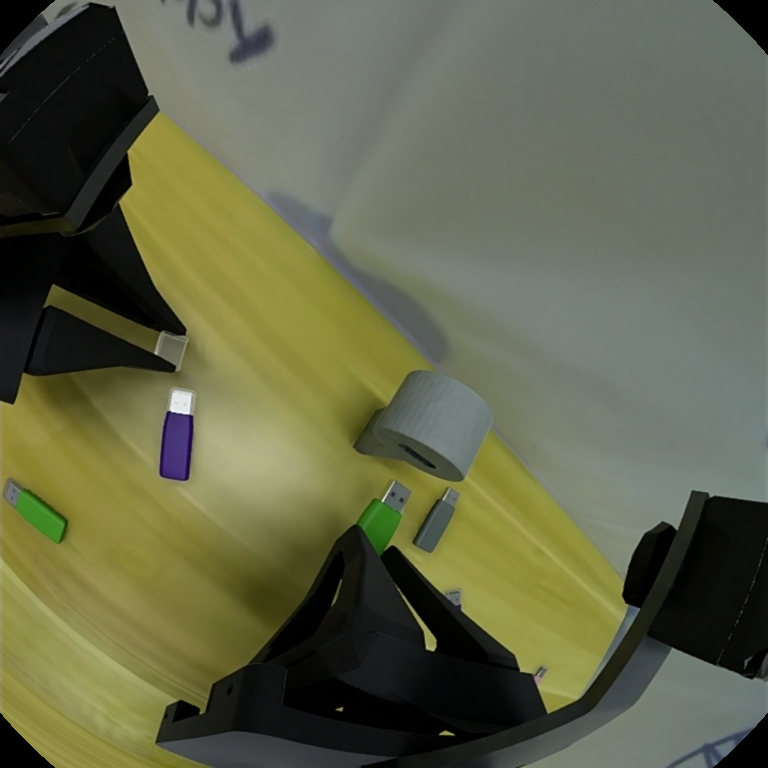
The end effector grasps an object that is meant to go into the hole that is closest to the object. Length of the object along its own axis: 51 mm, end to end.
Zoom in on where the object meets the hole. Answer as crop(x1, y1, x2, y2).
crop(320, 390, 480, 550)
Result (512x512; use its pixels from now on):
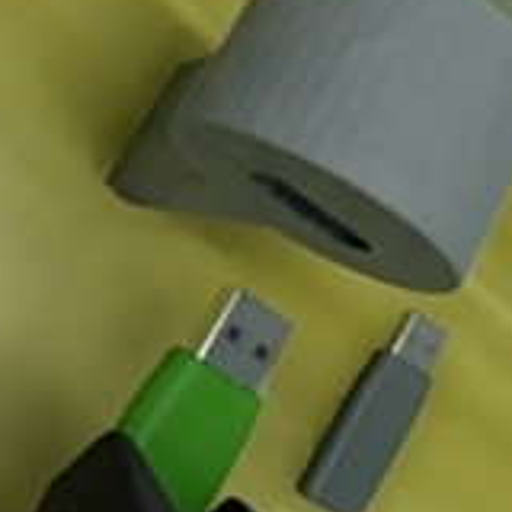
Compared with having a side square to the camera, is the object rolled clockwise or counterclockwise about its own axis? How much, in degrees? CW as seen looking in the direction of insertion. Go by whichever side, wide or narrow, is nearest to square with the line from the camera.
35° clockwise
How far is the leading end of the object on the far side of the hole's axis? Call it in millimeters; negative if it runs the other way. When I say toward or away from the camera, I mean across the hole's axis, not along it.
4.7
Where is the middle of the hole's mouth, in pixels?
(311, 213)
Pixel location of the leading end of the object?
(259, 304)
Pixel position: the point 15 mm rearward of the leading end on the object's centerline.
(206, 393)
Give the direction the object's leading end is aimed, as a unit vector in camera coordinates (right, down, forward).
[0.51, -0.78, 0.37]
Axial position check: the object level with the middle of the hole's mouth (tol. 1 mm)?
No
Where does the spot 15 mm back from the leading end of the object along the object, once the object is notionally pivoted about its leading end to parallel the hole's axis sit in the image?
(206, 394)
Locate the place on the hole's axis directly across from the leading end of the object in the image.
(261, 299)
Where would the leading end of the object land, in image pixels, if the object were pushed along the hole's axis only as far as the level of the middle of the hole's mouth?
(308, 220)
